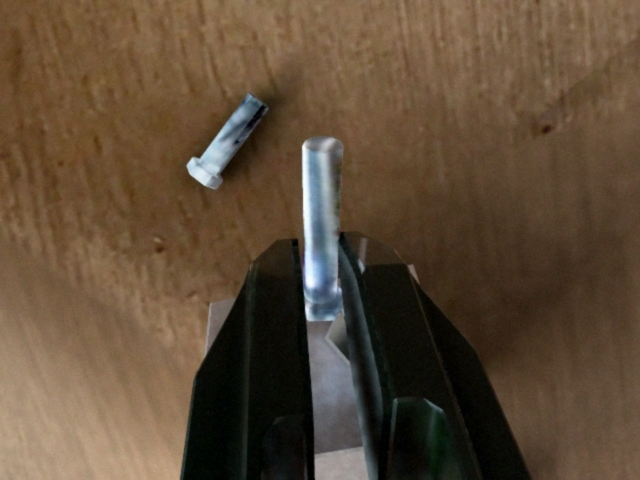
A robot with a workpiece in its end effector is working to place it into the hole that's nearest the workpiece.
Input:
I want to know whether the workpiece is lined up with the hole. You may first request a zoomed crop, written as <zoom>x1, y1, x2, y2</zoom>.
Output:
<zoom>160, 120, 480, 440</zoom>
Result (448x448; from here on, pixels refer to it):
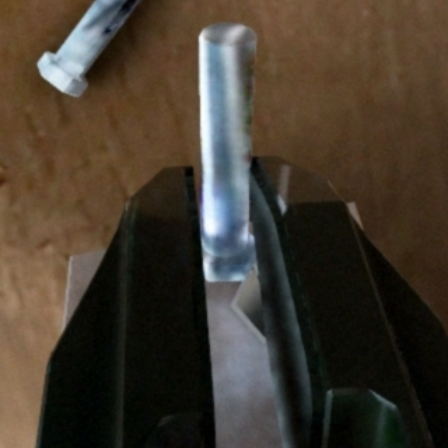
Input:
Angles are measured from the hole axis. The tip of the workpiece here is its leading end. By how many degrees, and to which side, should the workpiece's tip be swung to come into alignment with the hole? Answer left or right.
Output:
13 degrees, right
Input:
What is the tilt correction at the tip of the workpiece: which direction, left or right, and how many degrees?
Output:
Right, 13°
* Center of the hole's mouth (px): (283,295)
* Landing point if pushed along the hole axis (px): (237,303)
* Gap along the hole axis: 12 mm
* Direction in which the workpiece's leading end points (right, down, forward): [-0.02, 0.82, 0.57]
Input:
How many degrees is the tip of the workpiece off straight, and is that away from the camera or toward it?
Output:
7°, toward the camera
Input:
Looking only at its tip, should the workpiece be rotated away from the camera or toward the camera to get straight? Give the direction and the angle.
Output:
Away from the camera, 7°
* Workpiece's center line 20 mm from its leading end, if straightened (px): (198,177)
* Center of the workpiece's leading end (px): (223,261)
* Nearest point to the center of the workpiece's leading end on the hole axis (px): (273,252)
